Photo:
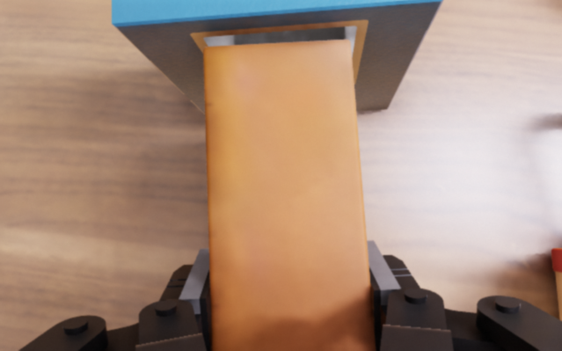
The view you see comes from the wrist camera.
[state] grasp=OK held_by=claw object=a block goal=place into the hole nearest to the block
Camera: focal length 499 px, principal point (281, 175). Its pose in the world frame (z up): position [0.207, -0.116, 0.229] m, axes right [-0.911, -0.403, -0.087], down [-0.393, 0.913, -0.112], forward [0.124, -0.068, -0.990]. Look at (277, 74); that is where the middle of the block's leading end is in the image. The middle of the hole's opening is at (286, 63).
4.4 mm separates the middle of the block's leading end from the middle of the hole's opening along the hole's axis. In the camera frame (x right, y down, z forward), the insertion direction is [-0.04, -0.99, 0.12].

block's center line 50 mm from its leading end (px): (286, 232)
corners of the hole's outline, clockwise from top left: (202, 37), (357, 25), (348, 82), (235, 90)
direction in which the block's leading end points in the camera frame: [-0.05, -0.98, 0.17]
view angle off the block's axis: 68.9°
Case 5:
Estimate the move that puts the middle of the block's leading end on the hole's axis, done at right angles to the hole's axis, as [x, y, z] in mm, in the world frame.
[-2.5, -1.2, -2.4]
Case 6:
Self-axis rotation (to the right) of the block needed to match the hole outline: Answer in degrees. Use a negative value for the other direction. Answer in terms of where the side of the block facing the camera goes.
-5.0
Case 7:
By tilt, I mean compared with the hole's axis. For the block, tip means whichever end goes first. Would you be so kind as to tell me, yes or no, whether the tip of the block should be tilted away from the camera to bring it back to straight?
No
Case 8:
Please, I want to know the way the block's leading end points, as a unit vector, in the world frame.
[0.46, -0.89, -0.05]
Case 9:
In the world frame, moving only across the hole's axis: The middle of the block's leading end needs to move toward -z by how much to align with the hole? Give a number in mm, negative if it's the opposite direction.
2.4
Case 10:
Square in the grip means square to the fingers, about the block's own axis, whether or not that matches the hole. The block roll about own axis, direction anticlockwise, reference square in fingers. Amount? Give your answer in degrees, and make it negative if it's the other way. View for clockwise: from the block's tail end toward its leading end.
-0.3
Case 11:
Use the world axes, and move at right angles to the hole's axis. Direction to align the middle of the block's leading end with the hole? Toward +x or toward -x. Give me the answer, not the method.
-x
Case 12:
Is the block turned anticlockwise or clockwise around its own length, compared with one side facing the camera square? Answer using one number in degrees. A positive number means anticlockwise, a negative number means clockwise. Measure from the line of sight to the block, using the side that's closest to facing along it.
-0.6
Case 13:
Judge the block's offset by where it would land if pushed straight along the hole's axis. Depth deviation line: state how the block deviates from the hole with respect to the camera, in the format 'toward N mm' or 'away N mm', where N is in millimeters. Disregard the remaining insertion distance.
toward 2.2 mm
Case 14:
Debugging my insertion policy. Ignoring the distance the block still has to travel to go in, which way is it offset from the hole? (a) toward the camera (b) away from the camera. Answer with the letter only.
a
